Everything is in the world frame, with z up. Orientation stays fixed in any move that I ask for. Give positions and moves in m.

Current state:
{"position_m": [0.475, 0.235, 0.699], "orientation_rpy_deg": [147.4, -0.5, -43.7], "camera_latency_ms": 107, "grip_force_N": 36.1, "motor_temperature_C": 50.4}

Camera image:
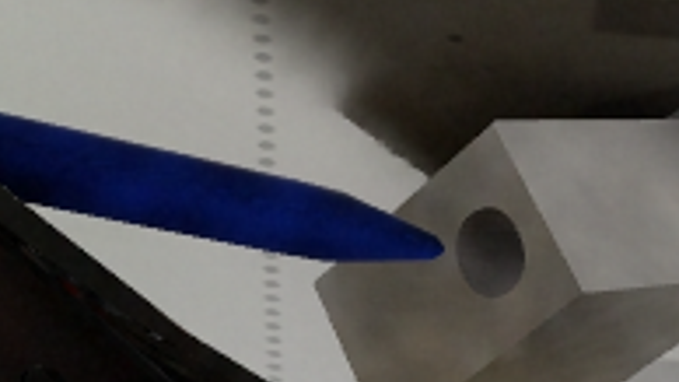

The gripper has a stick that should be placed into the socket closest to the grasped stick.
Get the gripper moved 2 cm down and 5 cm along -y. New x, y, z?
[0.475, 0.185, 0.679]
